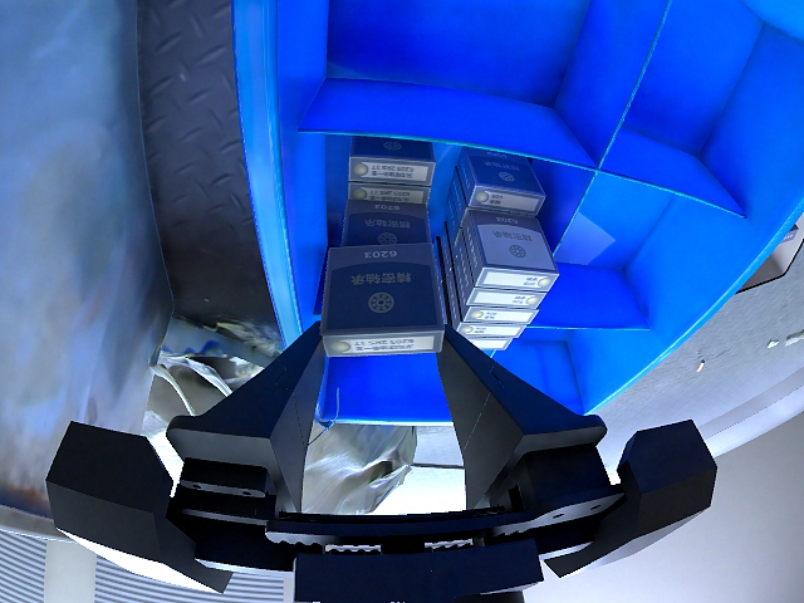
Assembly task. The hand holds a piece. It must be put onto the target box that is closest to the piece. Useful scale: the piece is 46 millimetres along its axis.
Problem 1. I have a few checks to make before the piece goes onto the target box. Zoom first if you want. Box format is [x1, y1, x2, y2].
[240, 150, 500, 410]
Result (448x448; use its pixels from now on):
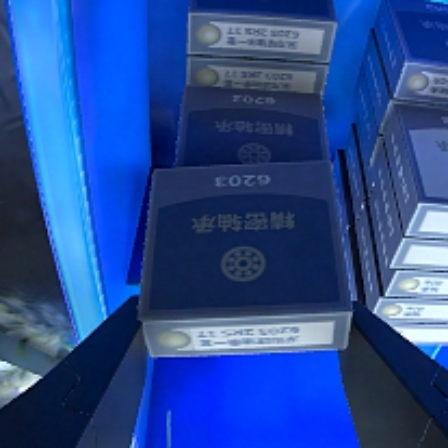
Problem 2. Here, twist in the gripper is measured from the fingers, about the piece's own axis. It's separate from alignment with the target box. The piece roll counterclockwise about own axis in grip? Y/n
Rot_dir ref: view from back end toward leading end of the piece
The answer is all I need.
yes
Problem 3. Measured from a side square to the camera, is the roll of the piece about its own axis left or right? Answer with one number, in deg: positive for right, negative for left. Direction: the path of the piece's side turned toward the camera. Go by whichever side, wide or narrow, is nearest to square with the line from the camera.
-2.6
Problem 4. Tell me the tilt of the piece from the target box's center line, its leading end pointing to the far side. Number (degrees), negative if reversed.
1.0
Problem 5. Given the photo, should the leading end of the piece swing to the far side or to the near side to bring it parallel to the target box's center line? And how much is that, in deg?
near side, 1.0 degrees
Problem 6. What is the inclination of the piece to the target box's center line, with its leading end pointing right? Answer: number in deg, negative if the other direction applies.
-0.5
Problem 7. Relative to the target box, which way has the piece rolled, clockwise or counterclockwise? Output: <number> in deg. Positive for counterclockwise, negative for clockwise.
8.0
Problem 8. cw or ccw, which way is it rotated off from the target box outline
ccw
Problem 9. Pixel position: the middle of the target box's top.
(257,73)
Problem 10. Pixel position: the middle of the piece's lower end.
(243,185)
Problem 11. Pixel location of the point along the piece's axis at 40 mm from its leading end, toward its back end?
(245,315)
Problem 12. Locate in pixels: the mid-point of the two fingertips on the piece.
(252,309)
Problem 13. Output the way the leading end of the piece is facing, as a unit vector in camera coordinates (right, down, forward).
[-0.05, -0.79, 0.61]
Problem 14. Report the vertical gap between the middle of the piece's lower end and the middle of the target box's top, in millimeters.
51.5 mm
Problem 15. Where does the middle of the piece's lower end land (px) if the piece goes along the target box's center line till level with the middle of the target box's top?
(243,68)
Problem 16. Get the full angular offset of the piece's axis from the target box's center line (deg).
1.1 degrees
